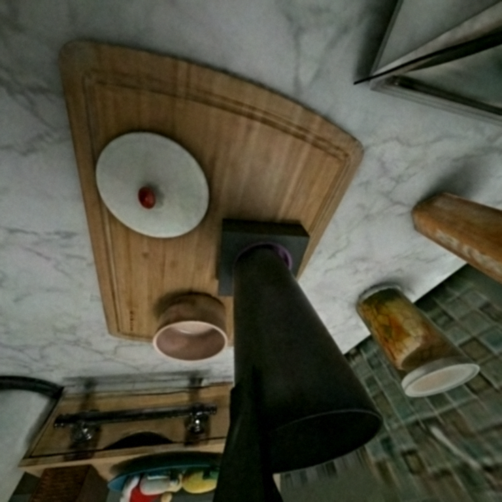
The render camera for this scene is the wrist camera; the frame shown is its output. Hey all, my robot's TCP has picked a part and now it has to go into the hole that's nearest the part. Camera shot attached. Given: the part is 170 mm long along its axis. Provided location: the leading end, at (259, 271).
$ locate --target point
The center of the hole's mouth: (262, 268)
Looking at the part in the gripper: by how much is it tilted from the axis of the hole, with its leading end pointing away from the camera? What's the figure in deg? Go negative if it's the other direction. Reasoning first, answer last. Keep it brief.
If it were straight, the part would be seen about 41° from end-on
It's seen about 38° from end-on
Its tail end leans 41 - 38 = 3° closer to the camera, so its leading end points farther from the camera
=> 3
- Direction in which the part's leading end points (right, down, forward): [-0.14, -0.51, 0.85]
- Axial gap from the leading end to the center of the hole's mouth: 4.2 mm
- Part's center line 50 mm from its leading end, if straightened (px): (265, 301)
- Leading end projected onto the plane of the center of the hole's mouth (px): (258, 269)
